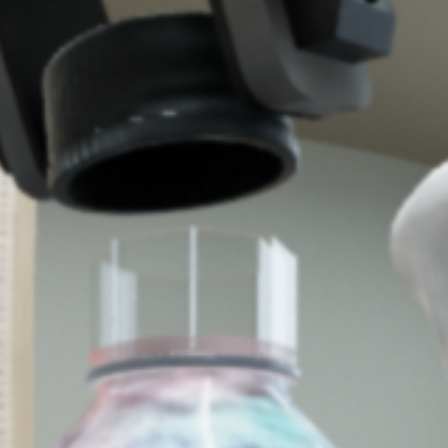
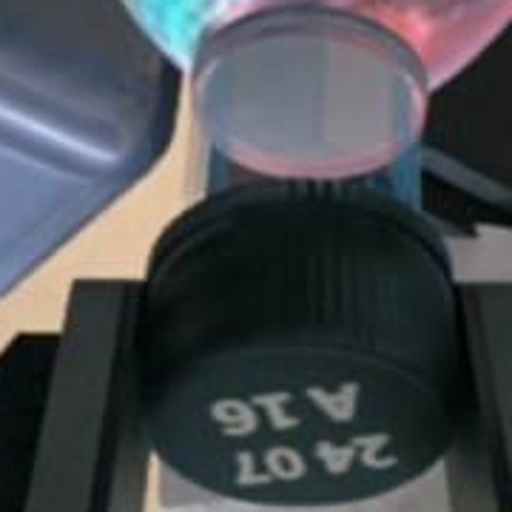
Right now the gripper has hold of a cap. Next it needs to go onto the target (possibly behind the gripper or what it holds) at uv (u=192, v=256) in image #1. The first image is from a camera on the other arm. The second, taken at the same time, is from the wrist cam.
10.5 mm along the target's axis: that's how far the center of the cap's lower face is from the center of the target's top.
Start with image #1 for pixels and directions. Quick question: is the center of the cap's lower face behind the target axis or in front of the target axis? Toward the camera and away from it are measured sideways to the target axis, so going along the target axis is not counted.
In front
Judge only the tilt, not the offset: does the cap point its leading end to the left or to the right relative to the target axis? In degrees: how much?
7 degrees right
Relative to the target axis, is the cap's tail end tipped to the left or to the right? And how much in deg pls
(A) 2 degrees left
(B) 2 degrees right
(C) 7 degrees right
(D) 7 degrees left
D
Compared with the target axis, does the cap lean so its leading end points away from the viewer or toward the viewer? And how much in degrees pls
3 degrees away
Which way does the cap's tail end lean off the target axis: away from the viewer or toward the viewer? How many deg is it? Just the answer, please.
3 degrees toward
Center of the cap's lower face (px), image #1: [175, 179]
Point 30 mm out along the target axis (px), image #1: [197, 66]
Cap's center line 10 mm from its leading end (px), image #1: [167, 113]
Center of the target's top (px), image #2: [301, 211]
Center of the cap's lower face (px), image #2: [299, 278]
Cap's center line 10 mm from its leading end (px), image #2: [299, 359]
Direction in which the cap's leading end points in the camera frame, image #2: [0.00, -0.78, 0.63]
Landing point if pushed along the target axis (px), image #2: [304, 193]
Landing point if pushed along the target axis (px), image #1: [173, 251]
